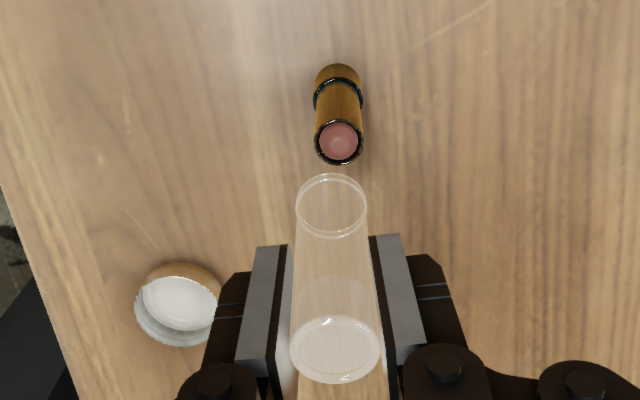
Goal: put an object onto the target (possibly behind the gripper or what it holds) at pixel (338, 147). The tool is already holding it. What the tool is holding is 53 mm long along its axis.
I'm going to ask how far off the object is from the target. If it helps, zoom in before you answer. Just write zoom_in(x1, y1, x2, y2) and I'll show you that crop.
zoom_in(240, 110, 420, 290)
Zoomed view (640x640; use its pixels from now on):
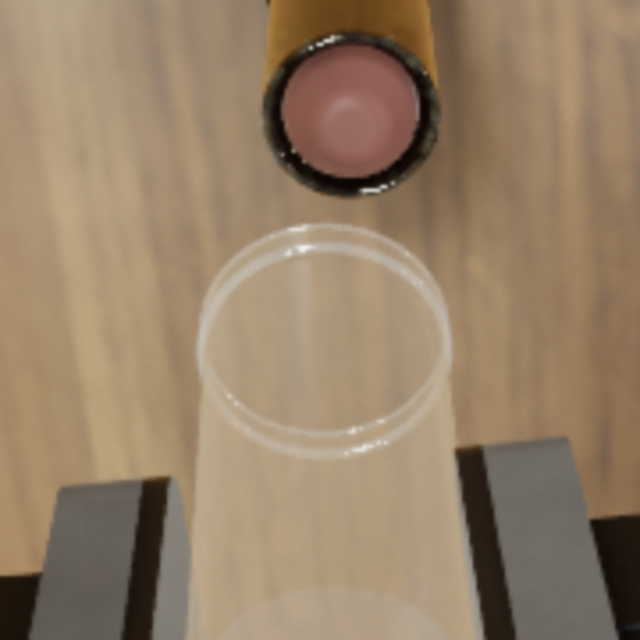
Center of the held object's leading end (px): (323, 331)
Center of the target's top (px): (351, 131)
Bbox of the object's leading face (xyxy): [199, 222, 447, 433]
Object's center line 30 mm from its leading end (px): (330, 592)
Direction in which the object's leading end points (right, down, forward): [0.00, -0.52, 0.85]
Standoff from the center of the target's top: 27 mm
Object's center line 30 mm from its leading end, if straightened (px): (322, 560)
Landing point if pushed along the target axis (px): (325, 180)

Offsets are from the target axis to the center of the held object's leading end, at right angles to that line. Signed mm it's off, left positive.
2 mm

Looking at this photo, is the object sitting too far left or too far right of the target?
It's sitting too far left.

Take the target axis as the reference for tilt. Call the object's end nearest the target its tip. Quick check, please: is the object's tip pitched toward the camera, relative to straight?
Yes

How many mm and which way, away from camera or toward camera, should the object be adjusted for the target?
4 mm toward the camera.

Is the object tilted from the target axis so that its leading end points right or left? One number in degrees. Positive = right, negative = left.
-1
